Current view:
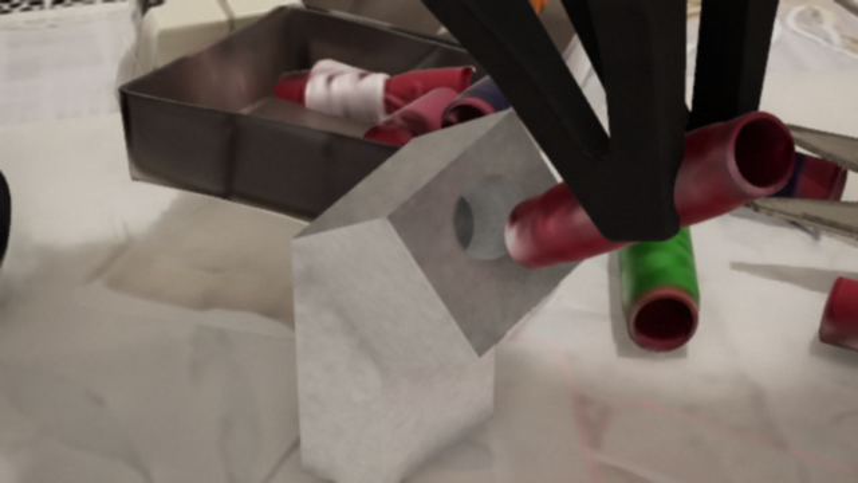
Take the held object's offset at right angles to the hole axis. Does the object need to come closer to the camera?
Yes.
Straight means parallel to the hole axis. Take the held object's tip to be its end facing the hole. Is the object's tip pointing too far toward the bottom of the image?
Yes
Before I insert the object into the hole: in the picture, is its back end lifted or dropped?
Lifted
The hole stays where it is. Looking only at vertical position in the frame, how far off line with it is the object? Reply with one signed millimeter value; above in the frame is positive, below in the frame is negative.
-5 mm
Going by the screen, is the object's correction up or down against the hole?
The correction is up on the screen.
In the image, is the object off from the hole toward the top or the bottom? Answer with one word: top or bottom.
bottom
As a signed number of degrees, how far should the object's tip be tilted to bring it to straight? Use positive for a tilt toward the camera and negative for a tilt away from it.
-2°
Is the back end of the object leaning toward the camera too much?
No
